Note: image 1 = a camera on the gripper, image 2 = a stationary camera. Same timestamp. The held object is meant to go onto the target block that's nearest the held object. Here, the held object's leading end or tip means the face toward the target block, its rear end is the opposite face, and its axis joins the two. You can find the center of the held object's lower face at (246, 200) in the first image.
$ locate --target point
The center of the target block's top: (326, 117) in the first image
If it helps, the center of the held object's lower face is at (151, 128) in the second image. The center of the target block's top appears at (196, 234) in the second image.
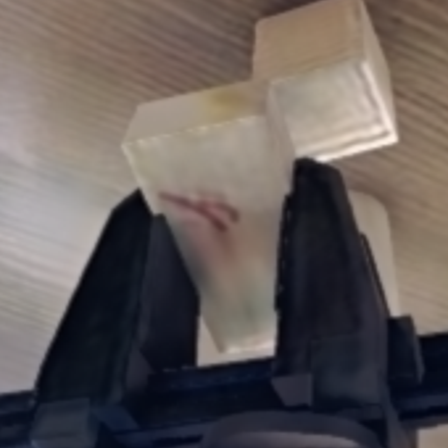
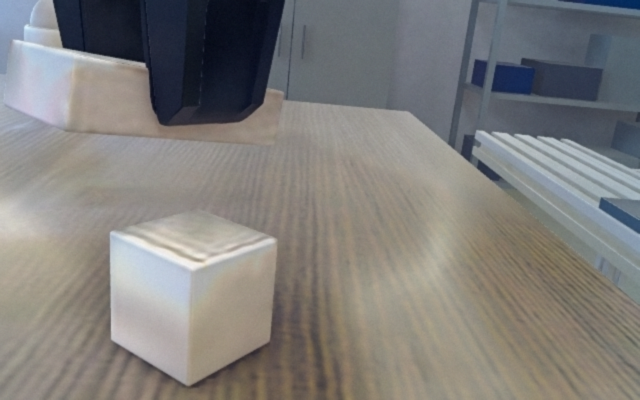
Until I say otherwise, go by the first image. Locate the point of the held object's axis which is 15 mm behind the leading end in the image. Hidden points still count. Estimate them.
(238, 248)
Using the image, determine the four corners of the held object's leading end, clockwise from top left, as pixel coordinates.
(137, 103), (269, 74), (342, 285), (226, 304)
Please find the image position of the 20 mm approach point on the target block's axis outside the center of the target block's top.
(328, 178)
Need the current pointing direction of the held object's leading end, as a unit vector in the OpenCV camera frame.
[0.07, -0.47, 0.88]
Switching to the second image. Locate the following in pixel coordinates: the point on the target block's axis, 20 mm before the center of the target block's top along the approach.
(199, 152)
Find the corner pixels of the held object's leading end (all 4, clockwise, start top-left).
(1, 106), (208, 125), (275, 147), (65, 132)
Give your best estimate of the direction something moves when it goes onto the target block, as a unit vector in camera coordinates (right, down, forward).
[-0.10, 0.95, 0.30]
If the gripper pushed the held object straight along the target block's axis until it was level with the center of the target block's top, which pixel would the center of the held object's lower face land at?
(150, 212)
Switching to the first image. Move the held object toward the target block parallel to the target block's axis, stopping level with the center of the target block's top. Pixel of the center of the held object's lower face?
(252, 132)
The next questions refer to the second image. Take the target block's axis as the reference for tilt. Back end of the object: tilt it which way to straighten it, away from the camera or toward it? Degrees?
Toward the camera, 5°
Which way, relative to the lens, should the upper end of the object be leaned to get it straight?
Toward the lens
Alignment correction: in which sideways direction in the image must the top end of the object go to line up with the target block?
Left
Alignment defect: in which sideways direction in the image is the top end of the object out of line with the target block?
Right
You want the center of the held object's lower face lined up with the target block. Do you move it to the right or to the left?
right
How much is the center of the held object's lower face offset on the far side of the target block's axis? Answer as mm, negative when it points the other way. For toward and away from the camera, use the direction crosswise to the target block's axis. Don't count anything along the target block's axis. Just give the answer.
+15.2
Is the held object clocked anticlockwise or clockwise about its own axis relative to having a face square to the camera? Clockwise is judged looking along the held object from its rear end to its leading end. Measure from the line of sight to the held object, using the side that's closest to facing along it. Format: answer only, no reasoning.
anticlockwise
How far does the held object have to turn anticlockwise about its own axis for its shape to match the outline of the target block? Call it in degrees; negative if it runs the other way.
+5
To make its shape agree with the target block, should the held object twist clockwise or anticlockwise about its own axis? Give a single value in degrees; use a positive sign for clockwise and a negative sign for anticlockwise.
-5
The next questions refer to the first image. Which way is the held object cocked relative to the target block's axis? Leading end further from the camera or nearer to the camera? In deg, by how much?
further, 8°
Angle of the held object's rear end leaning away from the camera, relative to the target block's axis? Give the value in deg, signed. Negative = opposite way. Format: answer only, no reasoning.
-8
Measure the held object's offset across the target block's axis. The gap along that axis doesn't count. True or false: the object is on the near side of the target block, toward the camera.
False
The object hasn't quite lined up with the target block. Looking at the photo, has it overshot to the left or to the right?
It has overshot to the left.
